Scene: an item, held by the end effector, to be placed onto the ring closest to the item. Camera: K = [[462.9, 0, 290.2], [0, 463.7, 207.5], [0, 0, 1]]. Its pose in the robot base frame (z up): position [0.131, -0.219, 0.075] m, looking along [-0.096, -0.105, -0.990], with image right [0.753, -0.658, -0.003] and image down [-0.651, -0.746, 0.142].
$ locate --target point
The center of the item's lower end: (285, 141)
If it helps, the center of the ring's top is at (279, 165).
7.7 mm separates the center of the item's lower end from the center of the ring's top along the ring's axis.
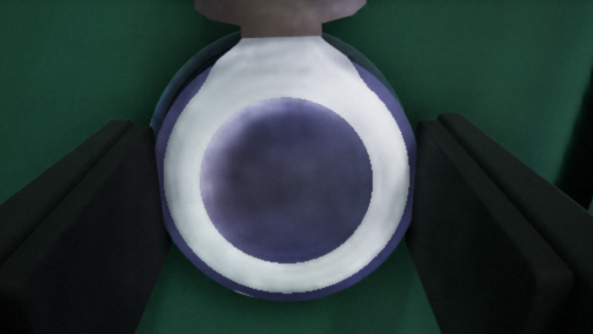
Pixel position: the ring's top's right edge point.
(415, 165)

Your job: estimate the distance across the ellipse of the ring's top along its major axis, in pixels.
272

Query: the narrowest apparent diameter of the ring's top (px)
266

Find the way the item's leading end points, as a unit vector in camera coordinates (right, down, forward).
[0.01, -0.35, 0.94]

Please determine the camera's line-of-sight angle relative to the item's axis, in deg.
12

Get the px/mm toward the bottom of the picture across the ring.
5.5

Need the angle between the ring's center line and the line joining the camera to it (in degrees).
3

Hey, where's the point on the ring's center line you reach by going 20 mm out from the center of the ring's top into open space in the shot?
(275, 173)

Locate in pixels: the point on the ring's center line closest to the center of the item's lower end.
(277, 168)

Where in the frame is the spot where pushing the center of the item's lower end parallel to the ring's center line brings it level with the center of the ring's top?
(285, 141)

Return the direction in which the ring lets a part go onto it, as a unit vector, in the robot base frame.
[0.00, 0.00, -1.00]

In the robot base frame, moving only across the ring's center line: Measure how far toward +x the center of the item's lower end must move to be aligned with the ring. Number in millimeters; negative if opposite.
-3.8

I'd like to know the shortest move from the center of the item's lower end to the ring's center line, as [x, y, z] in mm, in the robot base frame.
[-3.8, -2.5, 0.0]

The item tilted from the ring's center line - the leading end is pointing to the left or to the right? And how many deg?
1 degree right

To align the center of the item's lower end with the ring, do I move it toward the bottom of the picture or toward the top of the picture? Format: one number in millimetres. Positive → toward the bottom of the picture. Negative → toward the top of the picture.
4.4

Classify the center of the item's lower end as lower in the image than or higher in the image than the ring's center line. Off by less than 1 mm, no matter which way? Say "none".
Higher

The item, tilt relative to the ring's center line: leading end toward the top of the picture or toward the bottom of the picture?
Up

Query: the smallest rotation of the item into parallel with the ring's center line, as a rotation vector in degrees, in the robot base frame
[-9, 9, 0]

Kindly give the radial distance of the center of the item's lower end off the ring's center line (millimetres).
4.6
